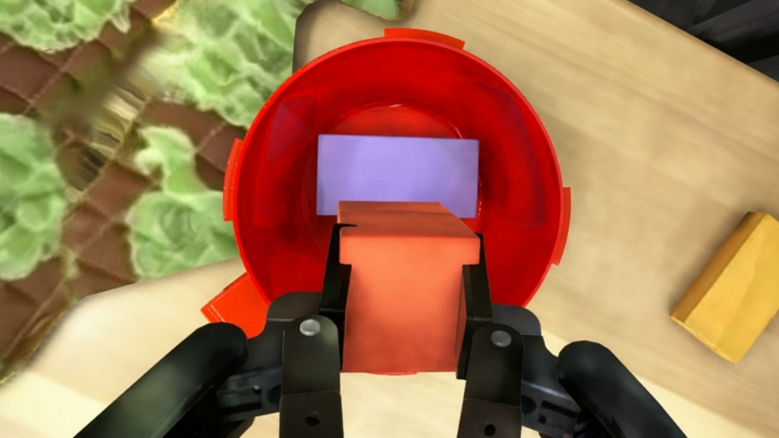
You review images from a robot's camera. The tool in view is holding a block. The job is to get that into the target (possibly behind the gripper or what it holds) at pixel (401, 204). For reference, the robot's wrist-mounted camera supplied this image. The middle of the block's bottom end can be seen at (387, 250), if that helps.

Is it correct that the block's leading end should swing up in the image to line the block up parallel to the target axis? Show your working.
Leading end at (387, 250)
50 mm back along its center line: (398, 282)
If it were straight, that would be at (395, 270)
The difference has a component of 12.0 px down in the image
At about 3.39 px/mm, that's 12.0 / 3.39 = 3.5 mm
Its tail end leans asin(3.5 / 50) = 4° that way, so its leading end points up in the image
Answer: No
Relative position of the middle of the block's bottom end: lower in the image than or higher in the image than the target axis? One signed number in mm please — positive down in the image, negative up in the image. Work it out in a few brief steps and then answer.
Leading end at (387, 250), target at (401, 204)
Gap along the axis ≈ 36.1 mm
Pushed straight in, it lands at (383, 240)
Its miss has a component of 36.0 px down in the image
Scale that way ≈ 2.43 px/mm
Offset = 36.0 / 2.43 = 14.8 mm
Answer: 14.8
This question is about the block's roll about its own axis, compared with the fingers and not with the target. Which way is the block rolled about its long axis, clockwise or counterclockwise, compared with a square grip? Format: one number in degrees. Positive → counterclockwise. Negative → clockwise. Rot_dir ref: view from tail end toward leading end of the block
2
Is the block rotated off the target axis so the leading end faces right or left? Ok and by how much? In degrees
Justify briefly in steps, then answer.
Leading end at (387, 250)
50 mm back along its center line: (398, 282)
If it were straight, that would be at (395, 270)
The difference has a component of 3.1 px right
At about 3.4 px/mm, that's 3.1 / 3.4 = 0.9 mm
Its tail end leans asin(0.9 / 50) = 1° that way, so its leading end points left
Answer: Left, 1°
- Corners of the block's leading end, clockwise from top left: (337, 200), (440, 201), (436, 299), (335, 299)
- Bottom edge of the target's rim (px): (402, 364)
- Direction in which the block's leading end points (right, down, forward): [-0.11, -0.11, 0.99]
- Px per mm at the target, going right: 2.4
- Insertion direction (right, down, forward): [-0.10, -0.04, 0.99]
